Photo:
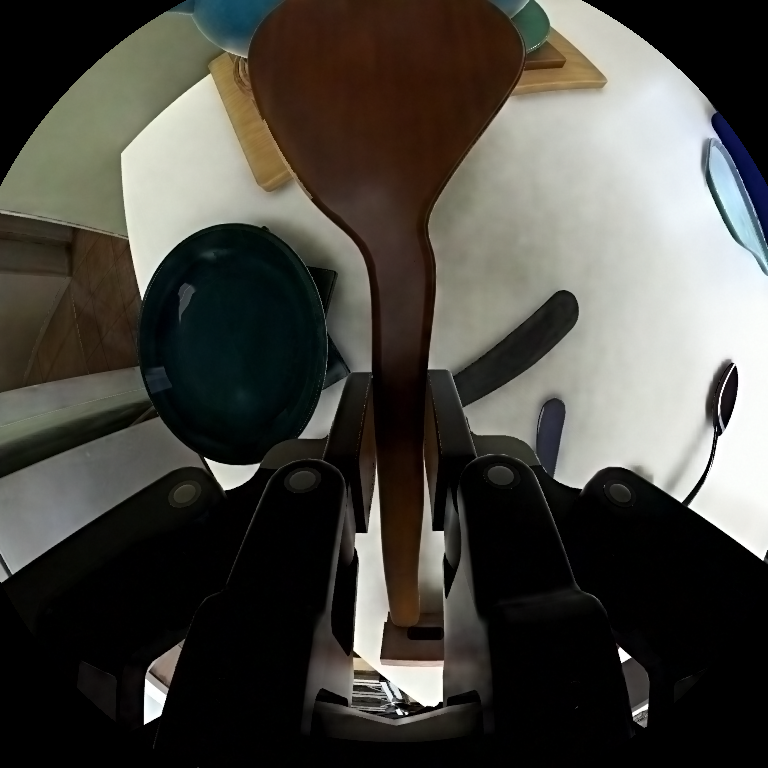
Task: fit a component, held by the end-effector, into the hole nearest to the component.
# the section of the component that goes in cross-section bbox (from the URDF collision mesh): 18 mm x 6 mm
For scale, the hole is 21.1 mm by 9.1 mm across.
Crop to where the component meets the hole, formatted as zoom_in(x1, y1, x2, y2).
zoom_in(350, 560, 460, 670)
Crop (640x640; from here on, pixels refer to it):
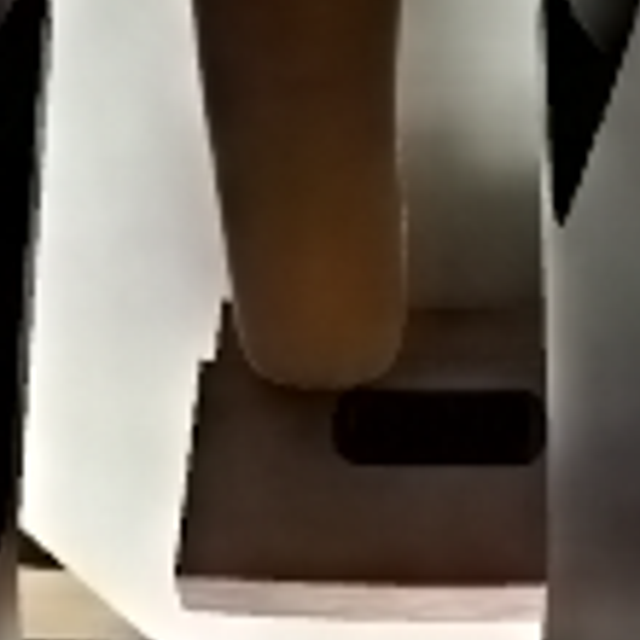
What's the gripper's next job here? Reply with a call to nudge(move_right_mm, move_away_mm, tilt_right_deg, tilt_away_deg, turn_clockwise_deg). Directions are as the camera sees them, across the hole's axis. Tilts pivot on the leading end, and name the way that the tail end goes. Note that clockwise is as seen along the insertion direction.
nudge(14.9, -6.2, 0, 0, 3)
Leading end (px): (320, 370)
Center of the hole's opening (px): (440, 427)
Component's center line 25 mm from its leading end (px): (321, 303)
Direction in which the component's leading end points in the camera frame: [0.05, 0.90, 0.43]
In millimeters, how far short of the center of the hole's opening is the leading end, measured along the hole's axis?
Can't tell exactly at this size: roughly 0 to 5 mm. A closer look would help.
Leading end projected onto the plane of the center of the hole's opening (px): (320, 371)
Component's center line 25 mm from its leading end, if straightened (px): (323, 302)
